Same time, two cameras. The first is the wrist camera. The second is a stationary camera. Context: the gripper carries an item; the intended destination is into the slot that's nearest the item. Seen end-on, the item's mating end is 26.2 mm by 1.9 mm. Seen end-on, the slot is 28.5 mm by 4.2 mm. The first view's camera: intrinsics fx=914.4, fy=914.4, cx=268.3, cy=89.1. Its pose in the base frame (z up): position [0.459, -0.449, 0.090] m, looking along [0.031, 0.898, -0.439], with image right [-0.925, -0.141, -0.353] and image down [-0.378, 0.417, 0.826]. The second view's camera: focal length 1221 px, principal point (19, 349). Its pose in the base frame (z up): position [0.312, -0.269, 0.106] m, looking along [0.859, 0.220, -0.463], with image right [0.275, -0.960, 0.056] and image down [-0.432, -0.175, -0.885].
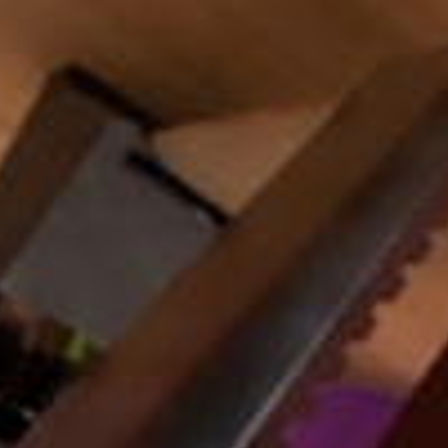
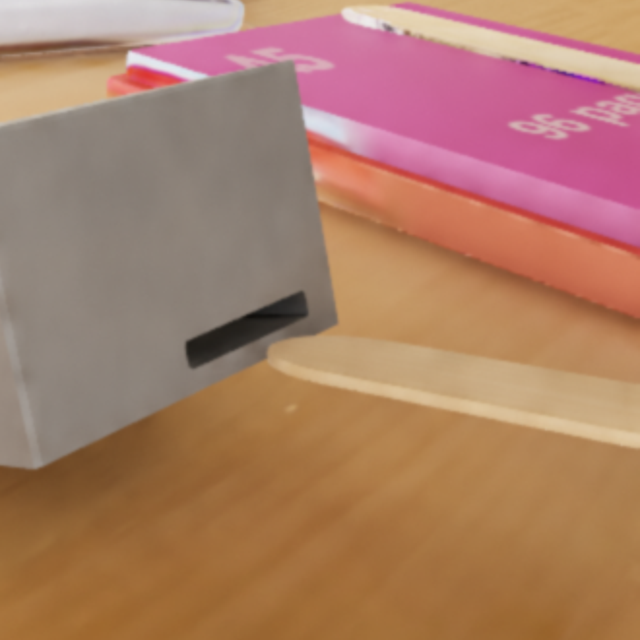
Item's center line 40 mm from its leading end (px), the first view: (263, 175)
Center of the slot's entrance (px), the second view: (249, 328)
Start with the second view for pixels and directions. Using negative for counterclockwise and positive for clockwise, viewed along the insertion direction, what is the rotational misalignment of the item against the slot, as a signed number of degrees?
+9°
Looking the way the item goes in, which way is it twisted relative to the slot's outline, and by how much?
Clockwise, 9°
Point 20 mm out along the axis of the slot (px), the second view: (369, 326)
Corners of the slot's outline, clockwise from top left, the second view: (183, 341), (304, 289), (309, 315), (189, 371)
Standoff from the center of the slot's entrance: 3.0 mm
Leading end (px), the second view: (278, 346)
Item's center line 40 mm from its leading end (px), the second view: (568, 400)
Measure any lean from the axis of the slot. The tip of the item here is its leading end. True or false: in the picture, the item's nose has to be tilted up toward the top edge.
False
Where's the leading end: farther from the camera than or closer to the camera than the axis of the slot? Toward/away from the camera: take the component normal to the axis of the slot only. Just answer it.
Farther
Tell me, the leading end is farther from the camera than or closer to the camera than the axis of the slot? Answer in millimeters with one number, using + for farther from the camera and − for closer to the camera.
2.7
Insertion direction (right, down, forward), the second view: [-0.65, 0.00, 0.76]
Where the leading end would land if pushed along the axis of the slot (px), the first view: (179, 173)
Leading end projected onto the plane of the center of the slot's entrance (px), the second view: (261, 345)
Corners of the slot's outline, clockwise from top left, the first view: (130, 148), (232, 213), (222, 229), (119, 165)
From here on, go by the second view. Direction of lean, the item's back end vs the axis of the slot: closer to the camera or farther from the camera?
Farther
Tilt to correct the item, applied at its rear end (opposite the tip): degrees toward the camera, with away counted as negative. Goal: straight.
11°
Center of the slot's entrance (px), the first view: (177, 190)
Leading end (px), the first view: (184, 176)
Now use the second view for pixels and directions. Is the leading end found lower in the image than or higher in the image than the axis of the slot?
Lower
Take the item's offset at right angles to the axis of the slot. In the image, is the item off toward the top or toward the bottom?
Bottom
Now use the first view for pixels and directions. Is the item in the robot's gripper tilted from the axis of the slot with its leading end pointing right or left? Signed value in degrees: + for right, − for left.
-1
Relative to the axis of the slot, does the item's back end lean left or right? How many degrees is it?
Right, 1°
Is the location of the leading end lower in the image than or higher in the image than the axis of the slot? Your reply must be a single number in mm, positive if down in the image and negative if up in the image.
-3.7
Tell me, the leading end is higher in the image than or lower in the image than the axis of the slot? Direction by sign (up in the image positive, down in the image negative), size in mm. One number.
3.7
